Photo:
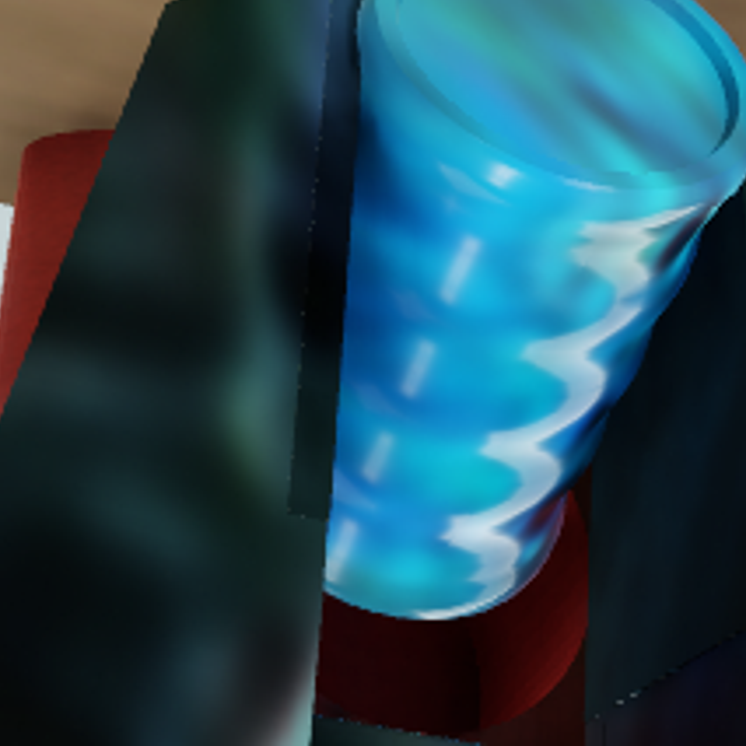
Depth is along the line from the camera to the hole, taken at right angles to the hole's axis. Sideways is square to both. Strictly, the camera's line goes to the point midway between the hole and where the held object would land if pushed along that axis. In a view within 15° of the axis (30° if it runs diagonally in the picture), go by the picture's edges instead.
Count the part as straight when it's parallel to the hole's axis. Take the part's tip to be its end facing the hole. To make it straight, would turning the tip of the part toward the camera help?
No
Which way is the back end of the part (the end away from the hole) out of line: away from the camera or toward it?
Away from the camera
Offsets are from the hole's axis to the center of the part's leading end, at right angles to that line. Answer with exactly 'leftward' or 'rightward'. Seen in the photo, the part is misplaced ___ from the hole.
leftward
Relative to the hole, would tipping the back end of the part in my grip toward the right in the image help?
Yes
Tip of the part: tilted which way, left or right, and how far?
7° to the right
